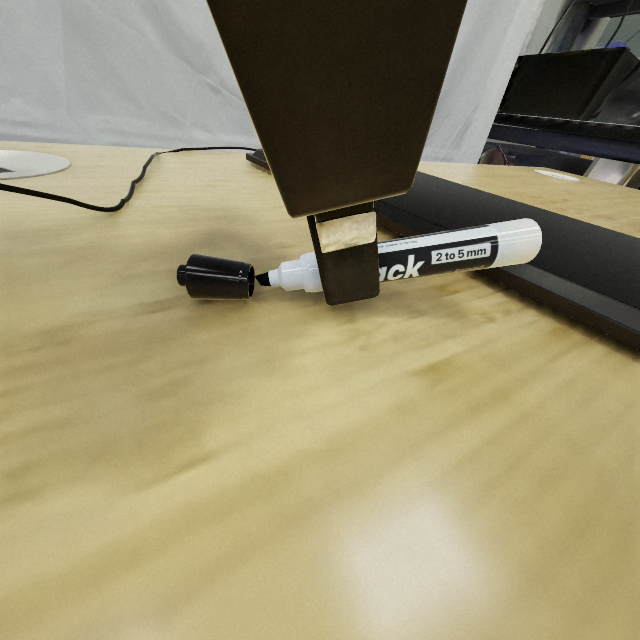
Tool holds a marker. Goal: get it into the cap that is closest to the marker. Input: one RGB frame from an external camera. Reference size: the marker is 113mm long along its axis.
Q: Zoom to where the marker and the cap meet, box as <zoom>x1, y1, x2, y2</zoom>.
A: <zoom>230, 230, 330, 330</zoom>
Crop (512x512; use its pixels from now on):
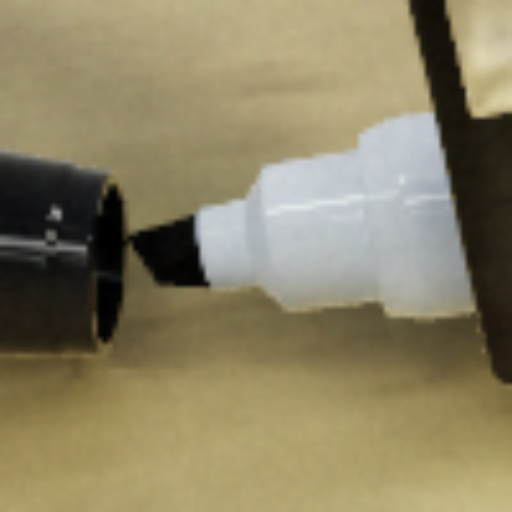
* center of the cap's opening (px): (110, 265)
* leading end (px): (128, 254)
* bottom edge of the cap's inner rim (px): (105, 344)
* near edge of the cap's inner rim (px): (93, 263)
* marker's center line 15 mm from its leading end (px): (305, 228)
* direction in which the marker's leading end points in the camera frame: [-0.99, 0.14, 0.03]
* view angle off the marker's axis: 75 degrees
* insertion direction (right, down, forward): [-0.99, -0.08, -0.09]
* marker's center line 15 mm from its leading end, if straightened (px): (308, 270)
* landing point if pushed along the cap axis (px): (116, 253)
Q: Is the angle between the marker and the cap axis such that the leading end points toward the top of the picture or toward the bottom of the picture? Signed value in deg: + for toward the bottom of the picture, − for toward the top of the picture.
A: 13
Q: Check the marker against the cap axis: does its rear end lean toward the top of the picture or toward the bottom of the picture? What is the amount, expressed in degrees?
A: up, 13 degrees
